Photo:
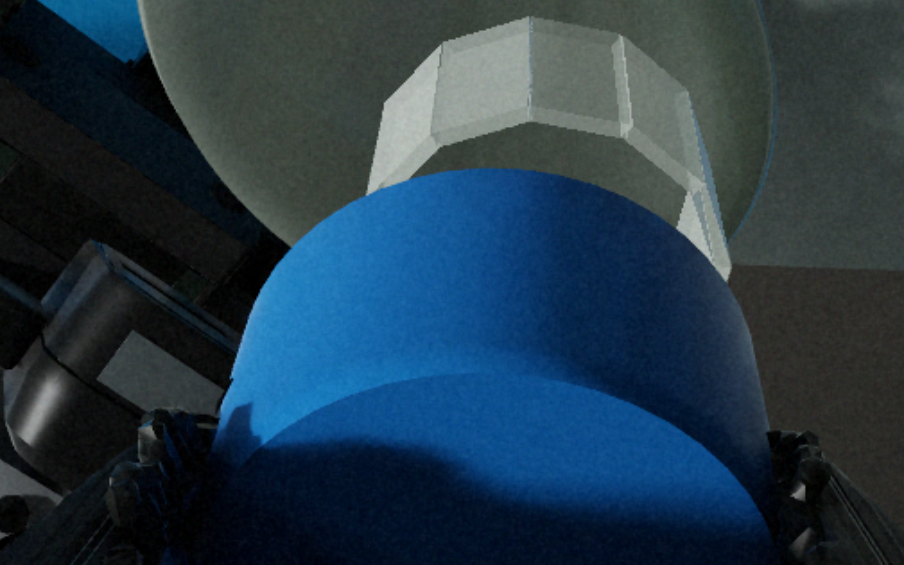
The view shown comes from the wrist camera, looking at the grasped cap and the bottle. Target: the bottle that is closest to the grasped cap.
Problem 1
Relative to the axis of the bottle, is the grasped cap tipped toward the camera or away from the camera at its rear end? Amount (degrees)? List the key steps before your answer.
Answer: If it were straight, the grasped cap would be seen about 38° from end-on
It's seen about 38° from end-on
Its rear end leans 38 - 38 = 0°
=> 0 deg
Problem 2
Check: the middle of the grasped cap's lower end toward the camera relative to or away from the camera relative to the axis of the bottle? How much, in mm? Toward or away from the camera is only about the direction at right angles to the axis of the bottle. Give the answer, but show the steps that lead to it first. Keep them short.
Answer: Leading end at [498, 394], bottle at [539, 275]
Gap along the axis ≈ 18.9 mm
Pushed straight on, it lands at [502, 254]
Its miss has a component of 20.9 px toward the camera
Scale that way ≈ 9.83 px/mm
Offset = 20.9 / 9.83 = 2.1 mm
=> 2.1 mm toward
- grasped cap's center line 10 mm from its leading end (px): [493, 485]
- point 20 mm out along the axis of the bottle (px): [540, 426]
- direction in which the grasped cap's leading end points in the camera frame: [0.02, -0.47, 0.88]
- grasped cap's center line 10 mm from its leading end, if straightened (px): [495, 486]
